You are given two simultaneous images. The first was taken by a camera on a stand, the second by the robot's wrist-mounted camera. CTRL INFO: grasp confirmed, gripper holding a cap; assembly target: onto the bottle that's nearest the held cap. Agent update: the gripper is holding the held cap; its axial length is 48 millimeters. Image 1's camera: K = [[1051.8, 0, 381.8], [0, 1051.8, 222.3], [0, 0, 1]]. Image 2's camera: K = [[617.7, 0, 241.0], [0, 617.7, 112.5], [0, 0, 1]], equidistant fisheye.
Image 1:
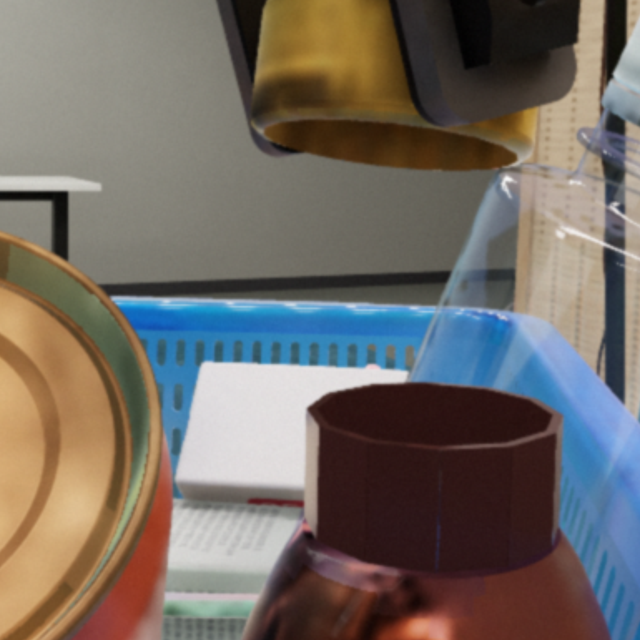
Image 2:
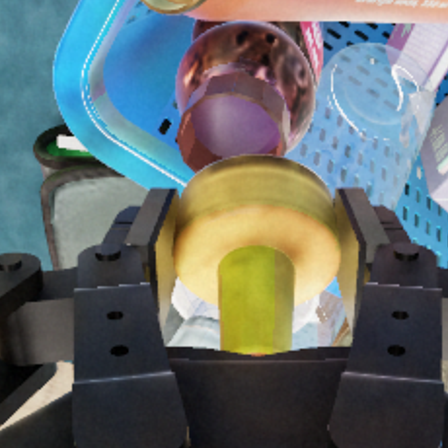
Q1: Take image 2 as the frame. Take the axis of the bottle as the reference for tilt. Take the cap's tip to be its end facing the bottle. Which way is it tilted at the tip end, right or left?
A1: left
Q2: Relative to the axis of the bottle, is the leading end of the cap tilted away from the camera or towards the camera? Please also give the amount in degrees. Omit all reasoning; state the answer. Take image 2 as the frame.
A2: Towards, 8 degrees
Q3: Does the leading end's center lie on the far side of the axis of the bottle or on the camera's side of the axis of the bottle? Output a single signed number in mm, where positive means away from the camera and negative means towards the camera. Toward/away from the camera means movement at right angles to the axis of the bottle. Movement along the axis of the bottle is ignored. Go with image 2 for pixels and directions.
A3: -3.1
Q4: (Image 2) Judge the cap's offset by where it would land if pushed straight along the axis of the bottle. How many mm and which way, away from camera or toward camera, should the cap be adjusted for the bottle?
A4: 3.1 mm away from the camera.
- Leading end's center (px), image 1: (390,147)
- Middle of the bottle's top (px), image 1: (435,411)
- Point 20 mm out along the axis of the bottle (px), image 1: (439,267)
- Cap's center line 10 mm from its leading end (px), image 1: (397,79)
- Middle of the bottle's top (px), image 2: (230,142)
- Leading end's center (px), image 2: (256,210)
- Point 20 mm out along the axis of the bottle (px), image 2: (220,177)
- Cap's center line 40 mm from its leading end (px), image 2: (256,339)
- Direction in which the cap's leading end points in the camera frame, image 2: [0.02, -0.59, 0.81]
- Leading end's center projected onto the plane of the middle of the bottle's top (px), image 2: (268,142)
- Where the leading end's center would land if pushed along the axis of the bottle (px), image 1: (384,393)
